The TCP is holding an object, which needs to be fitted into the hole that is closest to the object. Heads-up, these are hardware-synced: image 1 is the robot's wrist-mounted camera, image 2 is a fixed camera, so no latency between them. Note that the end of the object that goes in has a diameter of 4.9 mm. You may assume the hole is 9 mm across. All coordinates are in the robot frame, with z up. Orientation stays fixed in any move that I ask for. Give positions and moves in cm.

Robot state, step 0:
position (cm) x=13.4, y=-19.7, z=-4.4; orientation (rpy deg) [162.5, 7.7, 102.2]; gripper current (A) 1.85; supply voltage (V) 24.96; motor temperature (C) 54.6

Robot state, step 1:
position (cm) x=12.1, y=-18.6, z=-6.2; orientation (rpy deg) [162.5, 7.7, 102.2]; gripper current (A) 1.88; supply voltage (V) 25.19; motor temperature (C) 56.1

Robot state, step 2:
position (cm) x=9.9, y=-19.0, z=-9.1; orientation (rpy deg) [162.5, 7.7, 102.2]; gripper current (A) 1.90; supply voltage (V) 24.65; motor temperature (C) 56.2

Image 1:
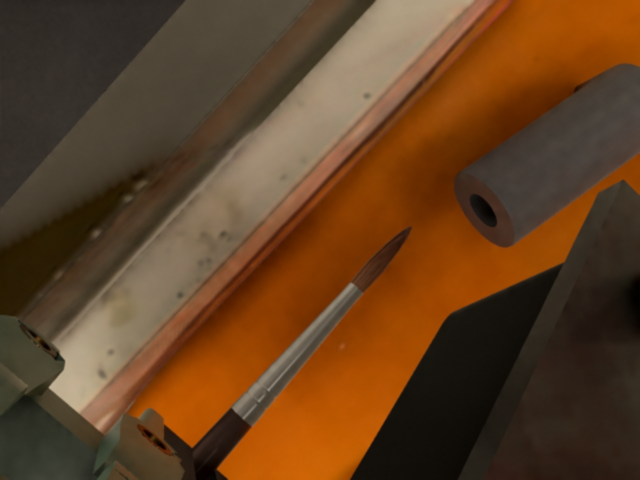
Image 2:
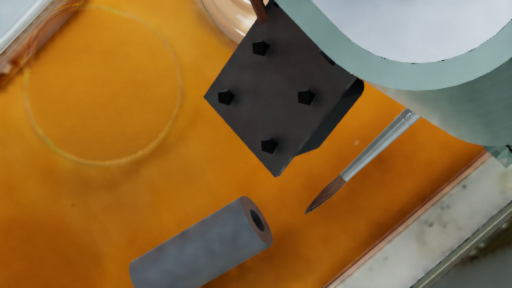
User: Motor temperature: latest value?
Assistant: 56.2 C

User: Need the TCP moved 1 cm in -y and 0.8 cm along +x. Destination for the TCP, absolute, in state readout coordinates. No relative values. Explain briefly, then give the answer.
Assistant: Now at x=9.9, y=-19.0, z=-9.1
Move by x=0.8, y=-1.0, z=0.0
x: 9.9 + 0.8 = 10.7
y: -19.0 - 1.0 = -20.0
z: -9.1 + 0.0 = -9.1
Answer: x=10.7, y=-20.0, z=-9.1
